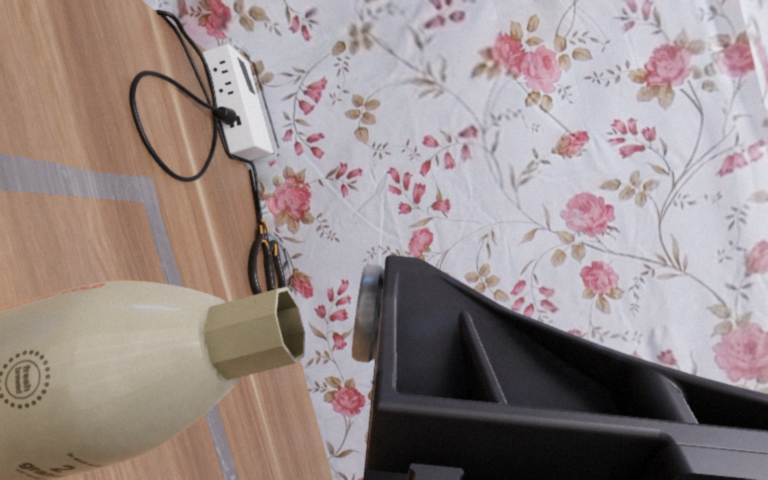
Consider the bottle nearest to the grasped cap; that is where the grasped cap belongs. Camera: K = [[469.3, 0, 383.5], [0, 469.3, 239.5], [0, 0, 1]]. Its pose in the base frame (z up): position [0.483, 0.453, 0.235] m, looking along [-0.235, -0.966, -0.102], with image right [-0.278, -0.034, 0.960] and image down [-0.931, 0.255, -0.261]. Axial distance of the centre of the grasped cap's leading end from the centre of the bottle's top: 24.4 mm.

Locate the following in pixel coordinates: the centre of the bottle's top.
(291, 323)
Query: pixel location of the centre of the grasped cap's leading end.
(358, 311)
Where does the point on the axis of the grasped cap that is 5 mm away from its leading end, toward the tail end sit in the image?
(372, 313)
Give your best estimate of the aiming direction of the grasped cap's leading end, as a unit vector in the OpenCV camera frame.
[-0.99, -0.12, 0.02]
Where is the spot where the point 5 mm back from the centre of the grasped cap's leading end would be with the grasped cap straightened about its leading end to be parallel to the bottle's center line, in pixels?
(372, 307)
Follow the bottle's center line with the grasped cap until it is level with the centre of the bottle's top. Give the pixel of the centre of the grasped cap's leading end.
(292, 328)
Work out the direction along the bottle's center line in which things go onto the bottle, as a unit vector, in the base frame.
[0.00, 0.00, -1.00]
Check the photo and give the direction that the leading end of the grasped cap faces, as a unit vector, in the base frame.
[0.39, -0.01, -0.92]
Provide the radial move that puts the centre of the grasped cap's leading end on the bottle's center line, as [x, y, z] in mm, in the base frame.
[1.5, -0.7, 0.0]
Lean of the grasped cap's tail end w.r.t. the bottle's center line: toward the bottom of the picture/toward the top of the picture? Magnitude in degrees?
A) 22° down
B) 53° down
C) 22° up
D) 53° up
A
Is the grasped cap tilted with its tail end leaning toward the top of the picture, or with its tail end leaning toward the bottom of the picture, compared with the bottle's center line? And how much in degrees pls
down, 22°
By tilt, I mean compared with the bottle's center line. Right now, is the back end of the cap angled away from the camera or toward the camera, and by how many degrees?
Away from the camera, 8 degrees
